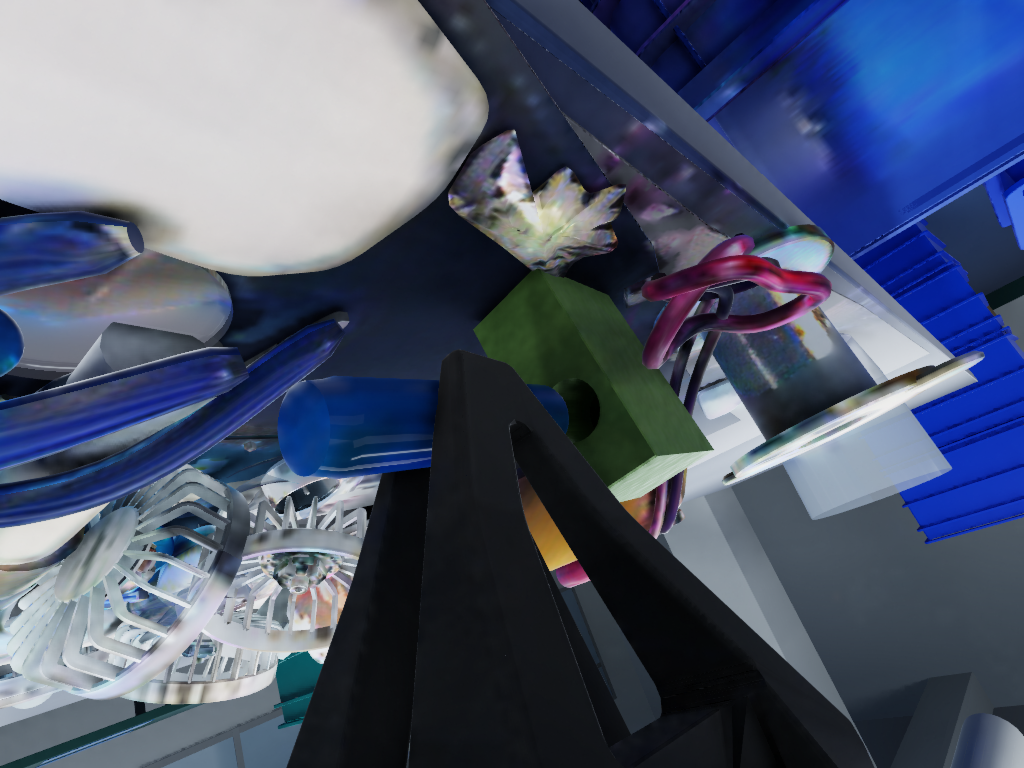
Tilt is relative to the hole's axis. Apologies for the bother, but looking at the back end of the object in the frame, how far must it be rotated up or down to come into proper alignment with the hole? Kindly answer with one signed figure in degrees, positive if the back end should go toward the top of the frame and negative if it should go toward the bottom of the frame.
+2.4°
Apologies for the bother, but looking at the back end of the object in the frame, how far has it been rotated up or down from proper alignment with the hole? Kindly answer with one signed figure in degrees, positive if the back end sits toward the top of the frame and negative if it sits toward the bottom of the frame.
-2.4°
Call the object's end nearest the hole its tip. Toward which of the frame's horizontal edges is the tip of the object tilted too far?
Toward the top edge
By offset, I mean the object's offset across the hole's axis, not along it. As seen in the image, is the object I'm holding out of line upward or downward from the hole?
downward
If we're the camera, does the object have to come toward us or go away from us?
away from us
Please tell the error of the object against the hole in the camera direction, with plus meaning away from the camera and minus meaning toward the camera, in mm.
-1 mm
